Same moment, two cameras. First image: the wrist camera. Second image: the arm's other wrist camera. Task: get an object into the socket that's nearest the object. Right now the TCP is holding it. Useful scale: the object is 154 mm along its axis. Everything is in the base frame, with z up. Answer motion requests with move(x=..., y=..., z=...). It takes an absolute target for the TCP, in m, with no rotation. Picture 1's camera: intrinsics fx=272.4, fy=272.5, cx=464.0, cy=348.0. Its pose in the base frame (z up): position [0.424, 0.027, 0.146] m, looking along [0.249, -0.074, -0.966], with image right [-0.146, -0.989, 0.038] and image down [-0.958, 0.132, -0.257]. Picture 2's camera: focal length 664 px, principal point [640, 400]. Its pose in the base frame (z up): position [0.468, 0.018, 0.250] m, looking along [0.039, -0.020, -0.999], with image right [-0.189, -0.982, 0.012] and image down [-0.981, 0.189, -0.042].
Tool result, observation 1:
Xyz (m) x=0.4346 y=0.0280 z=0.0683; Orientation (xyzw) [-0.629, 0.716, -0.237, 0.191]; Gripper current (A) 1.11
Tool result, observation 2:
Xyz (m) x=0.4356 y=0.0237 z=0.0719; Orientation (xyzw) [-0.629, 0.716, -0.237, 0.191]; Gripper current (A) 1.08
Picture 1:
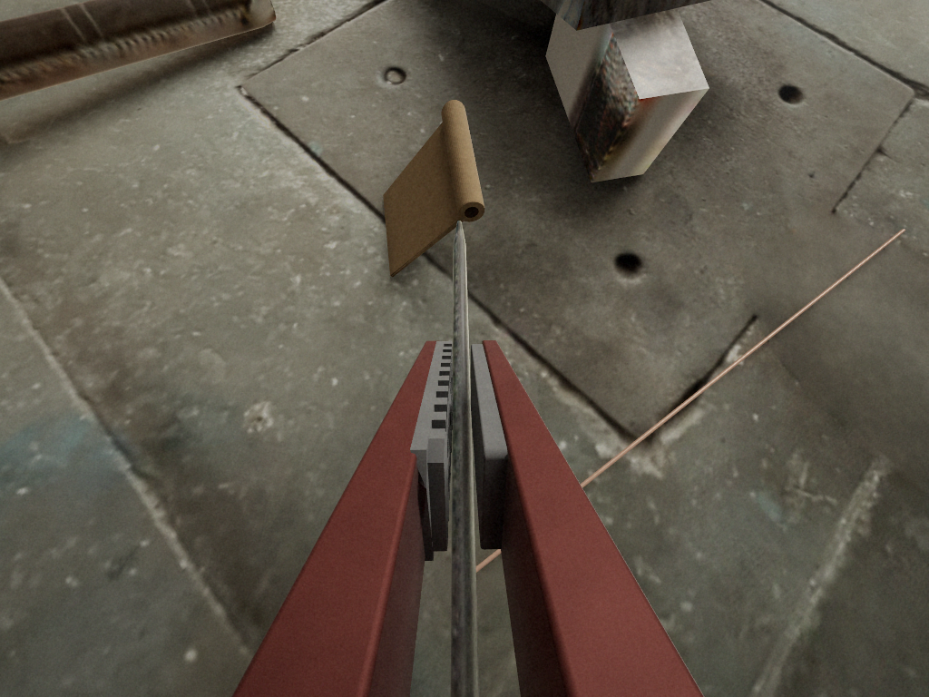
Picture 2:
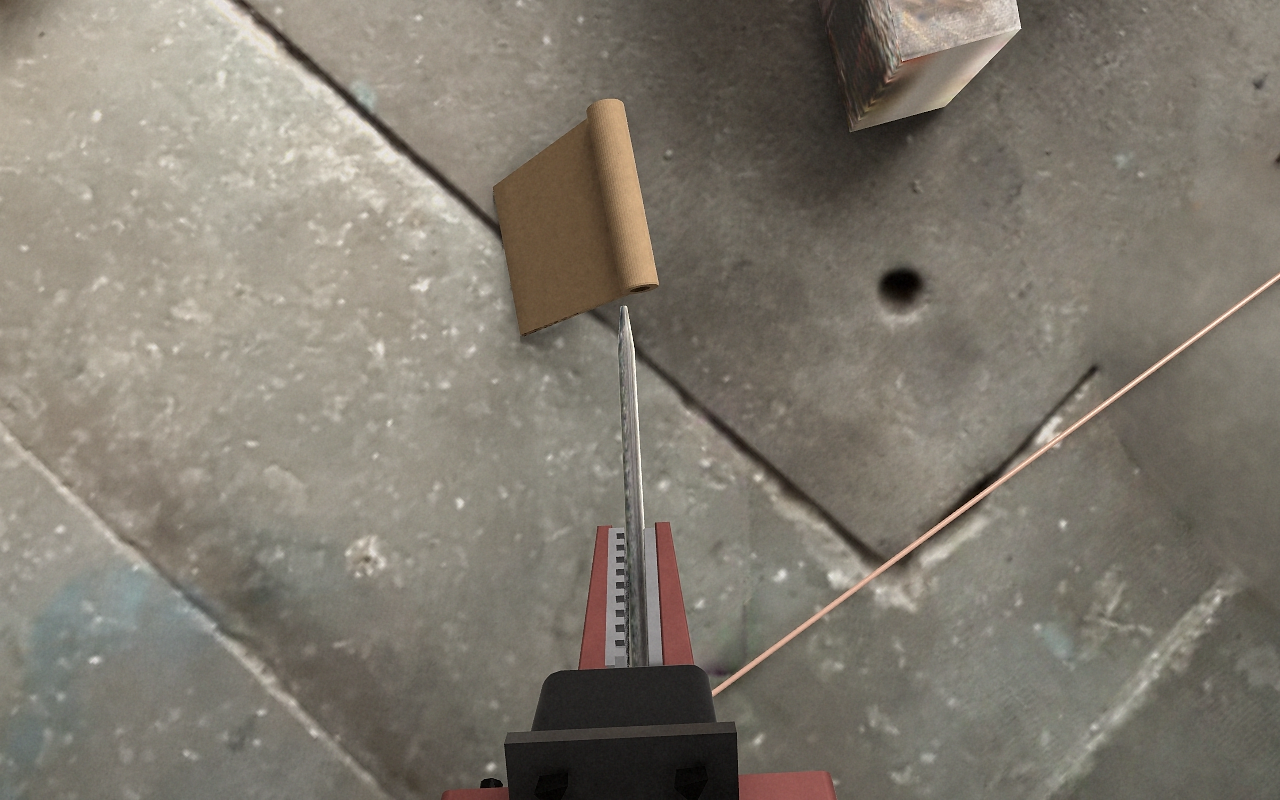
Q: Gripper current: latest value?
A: 1.08 A
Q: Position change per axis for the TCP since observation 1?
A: x=0.0010 y=-0.0043 z=0.0036
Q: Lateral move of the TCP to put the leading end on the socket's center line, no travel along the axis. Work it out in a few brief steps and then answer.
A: Now at x=0.4356 y=0.0237 z=0.0719
Move by x=0.0000 y=-0.0060 z=0.0003
x: 0.4356 + 0.0000 = 0.4356
y: 0.0237 - 0.0060 = 0.0177
z: 0.0719 + 0.0003 = 0.0722
Answer: move(x=0.4356, y=0.0177, z=0.0722)
